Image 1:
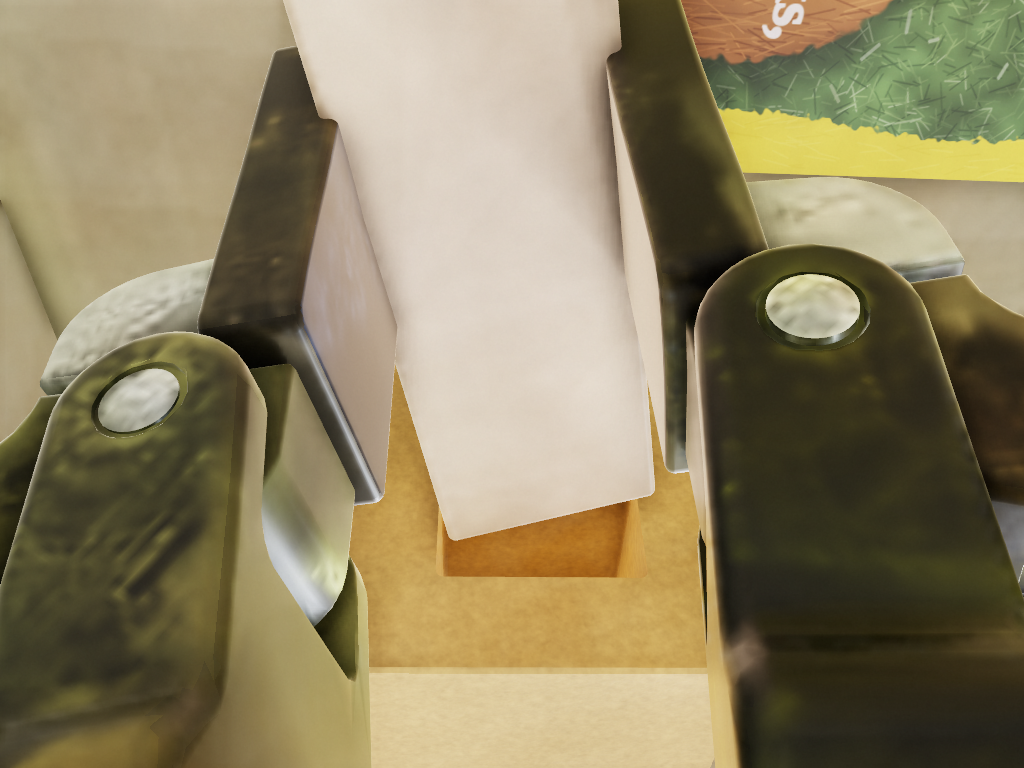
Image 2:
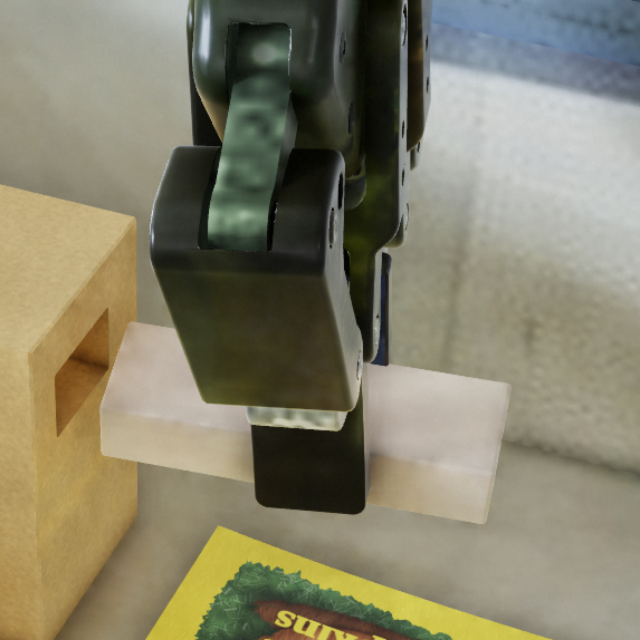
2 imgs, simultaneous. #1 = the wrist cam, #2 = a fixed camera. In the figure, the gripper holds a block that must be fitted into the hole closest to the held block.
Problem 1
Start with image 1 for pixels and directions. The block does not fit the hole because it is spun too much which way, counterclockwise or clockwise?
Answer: counterclockwise

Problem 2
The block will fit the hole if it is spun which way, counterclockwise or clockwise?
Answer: clockwise

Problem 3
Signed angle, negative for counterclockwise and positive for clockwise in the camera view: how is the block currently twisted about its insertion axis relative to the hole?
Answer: -9°

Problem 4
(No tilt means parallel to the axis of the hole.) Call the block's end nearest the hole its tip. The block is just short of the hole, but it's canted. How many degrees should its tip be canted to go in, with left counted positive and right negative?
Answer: +11°

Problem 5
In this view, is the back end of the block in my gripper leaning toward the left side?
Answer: Yes

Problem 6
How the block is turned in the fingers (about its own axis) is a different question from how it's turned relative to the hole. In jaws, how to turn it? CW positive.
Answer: +9°

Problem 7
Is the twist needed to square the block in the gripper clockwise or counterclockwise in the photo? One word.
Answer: clockwise

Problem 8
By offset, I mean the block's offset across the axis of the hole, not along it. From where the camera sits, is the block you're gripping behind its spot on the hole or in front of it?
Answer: Behind

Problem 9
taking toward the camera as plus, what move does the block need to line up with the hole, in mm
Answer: +2 mm

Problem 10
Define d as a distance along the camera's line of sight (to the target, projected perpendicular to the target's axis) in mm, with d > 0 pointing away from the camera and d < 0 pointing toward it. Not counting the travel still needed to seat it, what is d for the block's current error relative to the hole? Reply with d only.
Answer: 2
